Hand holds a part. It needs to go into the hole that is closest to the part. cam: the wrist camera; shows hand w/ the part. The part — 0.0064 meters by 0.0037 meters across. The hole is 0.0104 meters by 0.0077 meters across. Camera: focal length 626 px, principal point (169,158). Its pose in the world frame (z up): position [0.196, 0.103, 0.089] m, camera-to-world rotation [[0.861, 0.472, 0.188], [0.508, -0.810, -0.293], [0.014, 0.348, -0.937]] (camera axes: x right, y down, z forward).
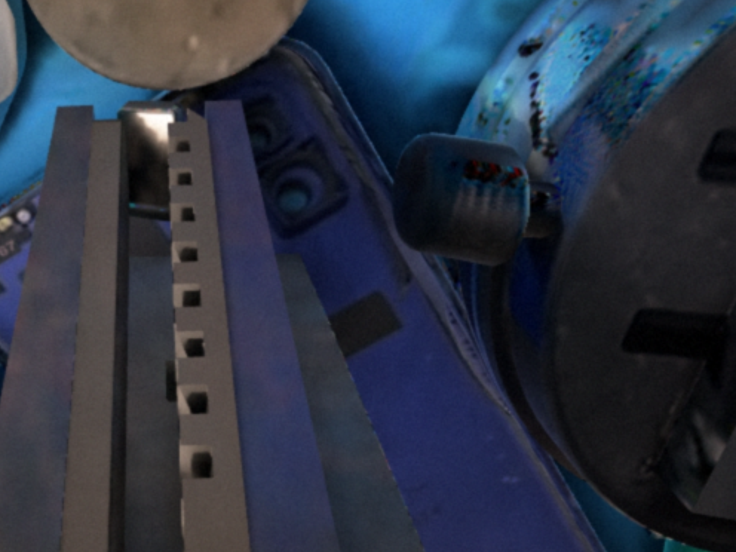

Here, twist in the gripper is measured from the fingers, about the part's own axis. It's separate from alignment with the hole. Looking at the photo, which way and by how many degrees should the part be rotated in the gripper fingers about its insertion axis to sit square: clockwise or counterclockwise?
counterclockwise, 13°

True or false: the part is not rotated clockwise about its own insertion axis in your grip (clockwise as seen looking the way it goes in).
False

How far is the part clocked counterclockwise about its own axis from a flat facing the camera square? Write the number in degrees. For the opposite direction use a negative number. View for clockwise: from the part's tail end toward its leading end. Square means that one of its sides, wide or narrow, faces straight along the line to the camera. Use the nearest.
-14

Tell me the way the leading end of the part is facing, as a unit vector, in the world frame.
[0.52, -0.85, 0.01]

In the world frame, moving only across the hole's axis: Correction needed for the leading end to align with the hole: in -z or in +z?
-z

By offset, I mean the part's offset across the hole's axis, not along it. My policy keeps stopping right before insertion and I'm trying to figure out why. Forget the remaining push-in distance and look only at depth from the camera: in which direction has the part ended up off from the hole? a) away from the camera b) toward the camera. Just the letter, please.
b

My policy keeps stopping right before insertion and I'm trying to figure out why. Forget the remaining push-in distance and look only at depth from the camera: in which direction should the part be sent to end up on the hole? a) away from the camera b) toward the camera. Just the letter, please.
a

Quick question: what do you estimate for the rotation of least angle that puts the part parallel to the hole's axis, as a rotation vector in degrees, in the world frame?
[0, 0, 0]

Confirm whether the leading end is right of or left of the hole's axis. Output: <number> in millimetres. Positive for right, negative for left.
-5.8

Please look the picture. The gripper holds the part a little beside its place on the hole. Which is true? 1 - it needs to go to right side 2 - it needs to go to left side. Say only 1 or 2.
1

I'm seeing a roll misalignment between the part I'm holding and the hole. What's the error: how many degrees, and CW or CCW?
13° CW

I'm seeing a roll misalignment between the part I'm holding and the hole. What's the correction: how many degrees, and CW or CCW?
13° CCW

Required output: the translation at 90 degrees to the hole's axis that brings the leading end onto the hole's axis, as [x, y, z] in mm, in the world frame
[5.0, 3.1, -1.8]

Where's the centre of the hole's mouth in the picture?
(206,379)

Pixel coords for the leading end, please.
(154,214)

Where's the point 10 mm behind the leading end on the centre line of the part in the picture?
(151,128)

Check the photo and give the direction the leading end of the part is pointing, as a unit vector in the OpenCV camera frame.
[0.02, 0.94, 0.34]

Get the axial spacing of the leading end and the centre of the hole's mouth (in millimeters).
24.3 mm

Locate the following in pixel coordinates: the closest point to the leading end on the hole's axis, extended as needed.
(205,206)

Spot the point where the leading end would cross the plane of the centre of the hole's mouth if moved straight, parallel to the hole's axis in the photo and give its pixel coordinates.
(160,390)

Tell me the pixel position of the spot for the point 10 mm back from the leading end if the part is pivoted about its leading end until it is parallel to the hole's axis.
(151,129)
